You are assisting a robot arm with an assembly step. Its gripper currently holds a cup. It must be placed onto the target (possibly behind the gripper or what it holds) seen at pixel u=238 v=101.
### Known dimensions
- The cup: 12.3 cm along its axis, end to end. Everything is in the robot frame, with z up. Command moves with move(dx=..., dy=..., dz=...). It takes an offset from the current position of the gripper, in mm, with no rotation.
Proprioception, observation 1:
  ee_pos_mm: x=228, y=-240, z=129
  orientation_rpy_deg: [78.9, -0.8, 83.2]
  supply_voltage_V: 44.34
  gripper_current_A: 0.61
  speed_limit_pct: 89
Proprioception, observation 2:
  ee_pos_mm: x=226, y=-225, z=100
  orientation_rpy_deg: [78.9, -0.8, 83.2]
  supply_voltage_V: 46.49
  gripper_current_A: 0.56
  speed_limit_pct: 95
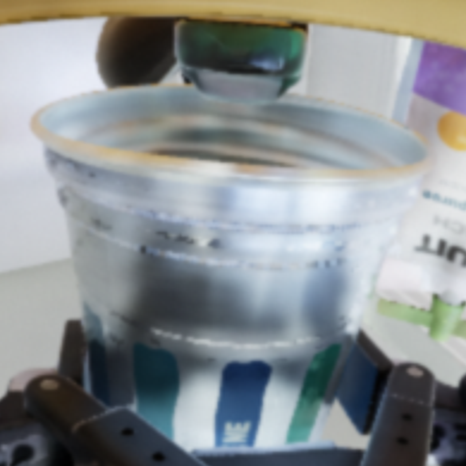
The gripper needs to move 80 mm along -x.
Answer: move(dx=-80, dy=0, dz=0)
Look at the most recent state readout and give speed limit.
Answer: 95%
